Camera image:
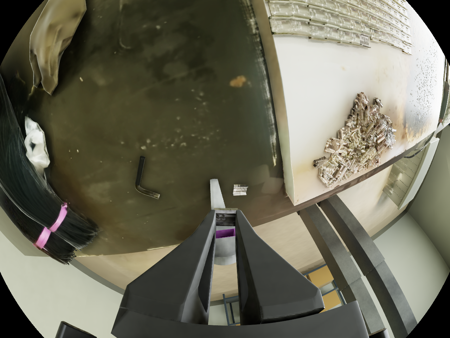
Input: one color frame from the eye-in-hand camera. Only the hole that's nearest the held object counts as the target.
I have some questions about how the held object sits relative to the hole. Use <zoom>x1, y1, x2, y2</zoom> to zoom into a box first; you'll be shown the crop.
<zoom>160, 170, 260, 270</zoom>
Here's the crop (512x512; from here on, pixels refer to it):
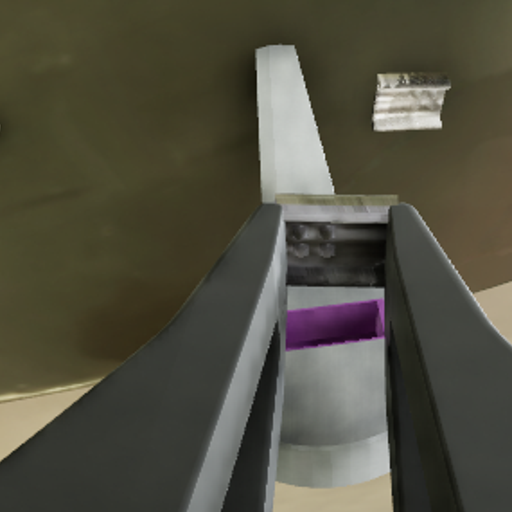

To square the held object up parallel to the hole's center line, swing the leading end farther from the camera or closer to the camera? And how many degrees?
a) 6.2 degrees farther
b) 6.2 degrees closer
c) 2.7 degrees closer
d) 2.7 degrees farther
a

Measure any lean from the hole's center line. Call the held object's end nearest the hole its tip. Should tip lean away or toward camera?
away

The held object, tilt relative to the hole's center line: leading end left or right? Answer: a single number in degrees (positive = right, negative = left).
-1.1

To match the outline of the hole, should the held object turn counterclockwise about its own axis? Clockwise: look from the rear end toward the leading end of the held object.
Yes

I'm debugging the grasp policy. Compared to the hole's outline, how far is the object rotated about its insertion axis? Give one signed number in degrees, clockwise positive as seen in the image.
10.3°

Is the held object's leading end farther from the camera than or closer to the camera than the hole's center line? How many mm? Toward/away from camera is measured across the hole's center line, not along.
Closer, 1 mm

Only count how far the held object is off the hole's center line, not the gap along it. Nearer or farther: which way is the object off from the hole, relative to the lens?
Nearer
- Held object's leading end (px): [336, 280]
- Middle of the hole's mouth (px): [319, 326]
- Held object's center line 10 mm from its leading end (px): [336, 224]
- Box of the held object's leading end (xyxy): [277, 267, 394, 291]
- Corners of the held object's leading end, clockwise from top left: [280, 267], [393, 270], [394, 291], [277, 289]
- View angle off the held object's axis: 44.4 degrees
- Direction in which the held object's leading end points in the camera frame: [0.01, 0.89, 0.45]
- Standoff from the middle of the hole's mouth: 12 mm
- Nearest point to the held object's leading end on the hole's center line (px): [316, 275]
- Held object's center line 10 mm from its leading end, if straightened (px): [334, 230]
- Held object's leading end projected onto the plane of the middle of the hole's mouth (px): [338, 331]
